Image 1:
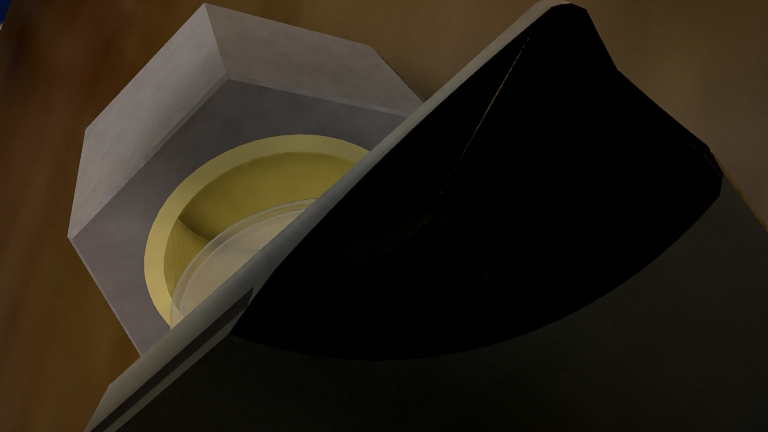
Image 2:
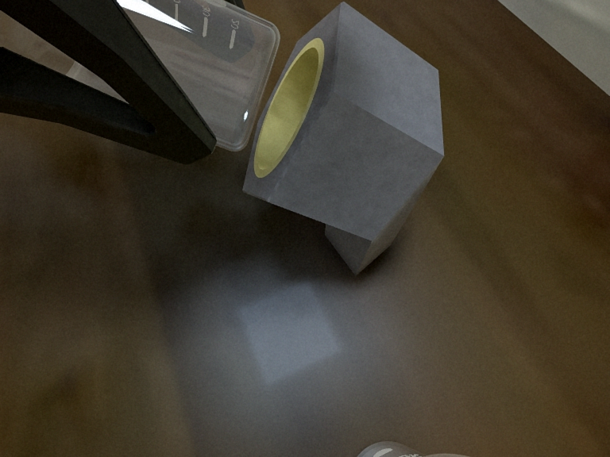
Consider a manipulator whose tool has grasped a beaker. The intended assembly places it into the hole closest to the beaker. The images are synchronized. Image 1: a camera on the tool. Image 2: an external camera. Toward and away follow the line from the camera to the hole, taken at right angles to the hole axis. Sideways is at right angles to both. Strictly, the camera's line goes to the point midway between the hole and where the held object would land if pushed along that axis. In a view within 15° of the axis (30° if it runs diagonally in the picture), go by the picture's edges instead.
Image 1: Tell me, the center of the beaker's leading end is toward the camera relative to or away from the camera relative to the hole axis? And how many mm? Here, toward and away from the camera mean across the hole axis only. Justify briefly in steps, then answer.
Image 1: leading end at [294, 279], hole at [290, 259]
Image 2: leading end at [263, 95], hole at [284, 110]
Let g be the gap along the axis, d the offset away from image 1's camera, and s the offset to the right in image 1
s ≈ -0.5 mm
In image 1 it looks 3.4 mm out along the axis: 0.61 g + 0.79 d = 3.4
In image 2 it looks 8.2 mm out along the axis: 0.97 g + 0.24 d - 0.06 s = 8.2
Solving: g = 9.1 mm, d = -2.7 mm
Final answer: 2.7 mm toward
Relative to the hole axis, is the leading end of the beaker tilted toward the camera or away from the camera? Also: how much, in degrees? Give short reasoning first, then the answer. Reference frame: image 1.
Leading end at [294, 279]
10 mm back along its center line: [311, 326]
If it were straight, that would be at [306, 318]
The difference has a component of 9.4 px away from the camera
At about 4.65 px/mm, that's 9.4 / 4.65 = 2.0 mm
Its back end leans asin(2.0 / 10) = 12° that way, so its leading end points toward the camera
Final answer: 12° toward
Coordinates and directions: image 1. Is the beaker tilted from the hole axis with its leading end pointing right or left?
Left
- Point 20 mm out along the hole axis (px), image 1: [314, 333]
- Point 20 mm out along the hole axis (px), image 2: [229, 82]
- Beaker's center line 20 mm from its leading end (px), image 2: [202, 70]
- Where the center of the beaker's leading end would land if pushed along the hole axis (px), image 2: [287, 108]
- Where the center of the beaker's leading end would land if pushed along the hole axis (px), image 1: [284, 249]
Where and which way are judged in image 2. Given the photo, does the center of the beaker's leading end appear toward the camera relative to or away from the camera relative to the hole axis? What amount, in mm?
2.5 mm toward
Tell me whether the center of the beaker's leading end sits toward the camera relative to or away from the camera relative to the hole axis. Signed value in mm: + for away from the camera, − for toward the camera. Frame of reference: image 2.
-2.5
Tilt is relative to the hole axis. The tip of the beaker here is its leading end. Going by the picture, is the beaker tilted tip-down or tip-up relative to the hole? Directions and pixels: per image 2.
tip-up
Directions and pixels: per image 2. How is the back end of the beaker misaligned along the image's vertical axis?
Tilted down
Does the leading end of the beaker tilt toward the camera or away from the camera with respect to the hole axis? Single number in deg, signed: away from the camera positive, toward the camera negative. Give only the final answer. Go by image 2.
-11
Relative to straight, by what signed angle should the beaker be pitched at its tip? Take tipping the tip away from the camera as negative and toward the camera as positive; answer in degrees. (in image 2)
-11°
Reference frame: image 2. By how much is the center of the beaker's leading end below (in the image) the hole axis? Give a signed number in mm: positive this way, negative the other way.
-1.1
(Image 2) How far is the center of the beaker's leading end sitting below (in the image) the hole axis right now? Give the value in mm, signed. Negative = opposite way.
-1.1
